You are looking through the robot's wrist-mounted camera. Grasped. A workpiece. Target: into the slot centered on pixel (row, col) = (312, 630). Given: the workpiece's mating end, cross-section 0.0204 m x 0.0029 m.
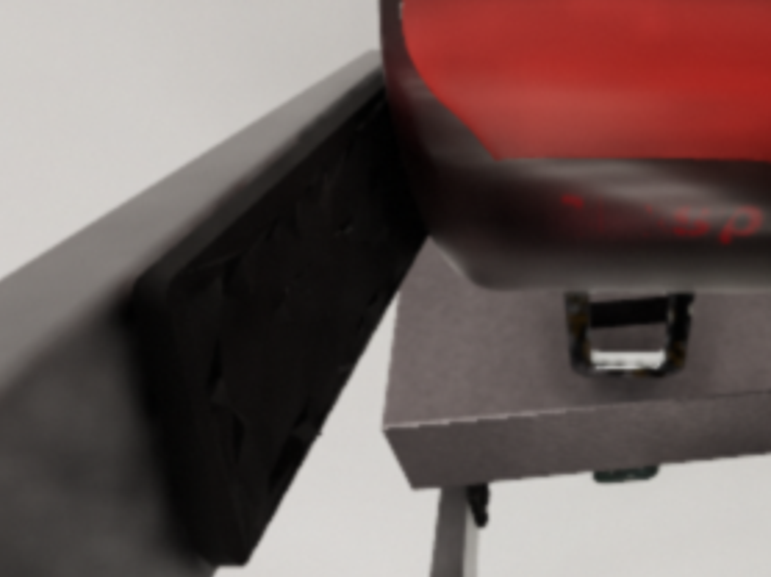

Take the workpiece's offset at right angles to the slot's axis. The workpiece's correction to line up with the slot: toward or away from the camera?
Away
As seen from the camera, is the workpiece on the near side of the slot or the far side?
near
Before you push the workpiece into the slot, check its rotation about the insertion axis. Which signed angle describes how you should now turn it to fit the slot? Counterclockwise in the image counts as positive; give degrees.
+6°
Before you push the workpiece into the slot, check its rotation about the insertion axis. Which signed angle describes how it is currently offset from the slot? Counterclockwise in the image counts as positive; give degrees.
-6°
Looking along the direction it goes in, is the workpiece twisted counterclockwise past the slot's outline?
No.
